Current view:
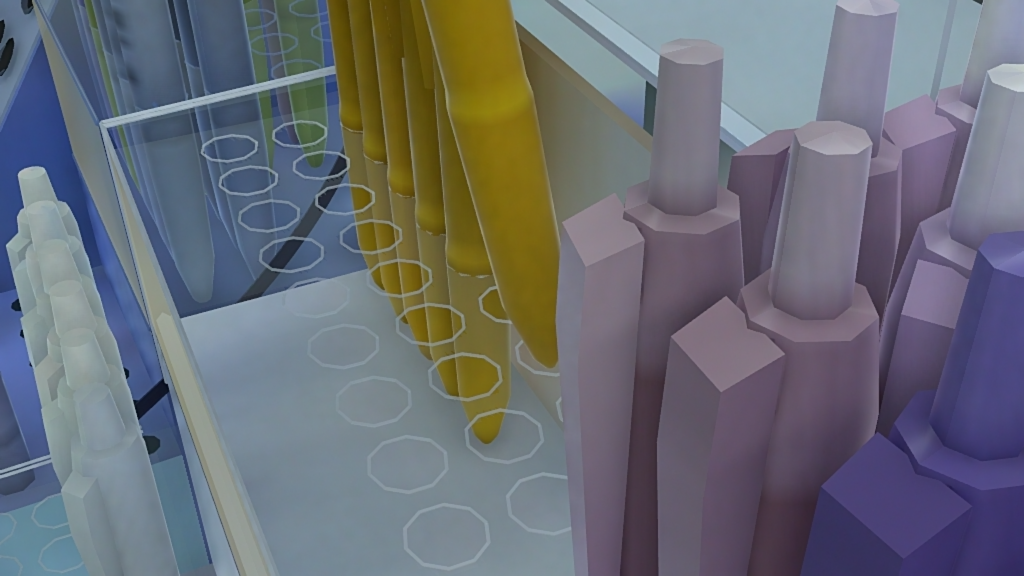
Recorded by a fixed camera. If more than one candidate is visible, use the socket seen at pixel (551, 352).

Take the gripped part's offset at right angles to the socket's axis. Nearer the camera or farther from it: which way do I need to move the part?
Farther from it.

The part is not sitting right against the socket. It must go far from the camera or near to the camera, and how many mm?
Far from the camera, by 6.4 mm.

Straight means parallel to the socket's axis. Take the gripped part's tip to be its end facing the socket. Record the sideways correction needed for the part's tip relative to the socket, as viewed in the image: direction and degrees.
Left, 10°

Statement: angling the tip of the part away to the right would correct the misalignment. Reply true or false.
false

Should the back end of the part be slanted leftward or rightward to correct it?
It should be slanted rightward.
